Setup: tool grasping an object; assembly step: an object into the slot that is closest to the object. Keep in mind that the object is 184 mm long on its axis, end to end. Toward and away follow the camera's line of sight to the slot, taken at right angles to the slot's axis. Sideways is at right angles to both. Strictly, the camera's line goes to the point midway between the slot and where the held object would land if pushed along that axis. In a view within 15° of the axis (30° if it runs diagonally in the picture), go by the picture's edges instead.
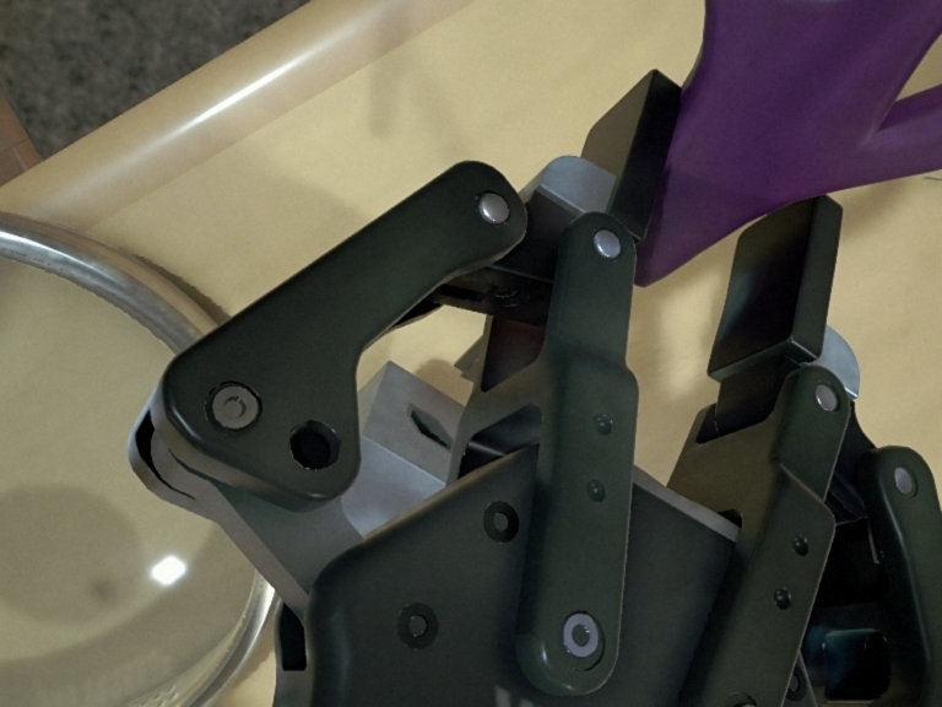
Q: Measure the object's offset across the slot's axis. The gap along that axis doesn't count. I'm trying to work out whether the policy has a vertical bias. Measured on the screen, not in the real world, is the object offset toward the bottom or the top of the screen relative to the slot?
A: Top
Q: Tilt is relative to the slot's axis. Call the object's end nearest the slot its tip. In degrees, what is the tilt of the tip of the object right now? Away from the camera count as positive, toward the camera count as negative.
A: +9°
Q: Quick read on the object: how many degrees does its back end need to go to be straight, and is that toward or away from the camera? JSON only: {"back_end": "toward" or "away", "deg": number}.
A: {"back_end": "away", "deg": 9}
